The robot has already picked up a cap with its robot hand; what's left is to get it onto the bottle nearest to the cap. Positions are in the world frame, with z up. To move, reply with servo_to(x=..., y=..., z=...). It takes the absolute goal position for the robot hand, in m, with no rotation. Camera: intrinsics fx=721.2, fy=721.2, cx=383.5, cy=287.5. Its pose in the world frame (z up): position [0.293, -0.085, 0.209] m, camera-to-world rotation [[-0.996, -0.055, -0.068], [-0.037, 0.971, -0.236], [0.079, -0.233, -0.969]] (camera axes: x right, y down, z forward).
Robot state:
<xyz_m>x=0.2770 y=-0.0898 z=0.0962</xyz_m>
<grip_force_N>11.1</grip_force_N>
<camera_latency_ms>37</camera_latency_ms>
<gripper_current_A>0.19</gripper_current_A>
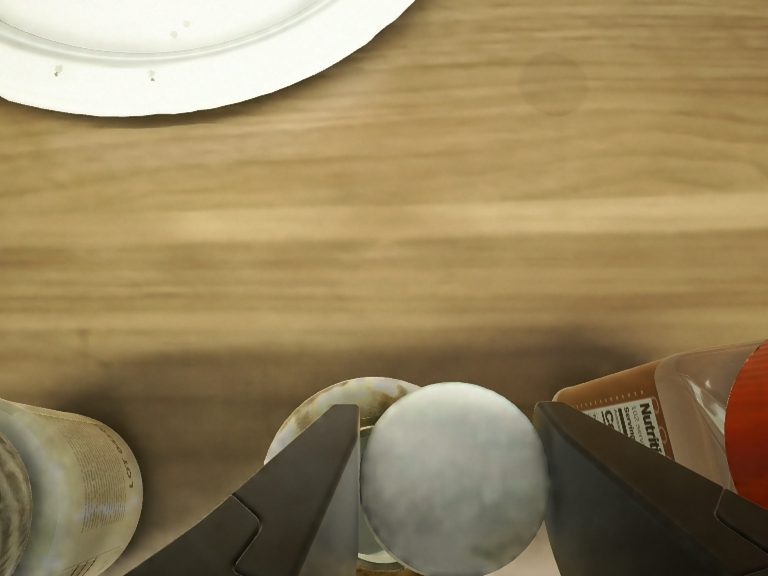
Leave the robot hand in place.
servo_to(x=0.2770, y=-0.0898, z=0.0962)

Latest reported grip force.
11.1 N
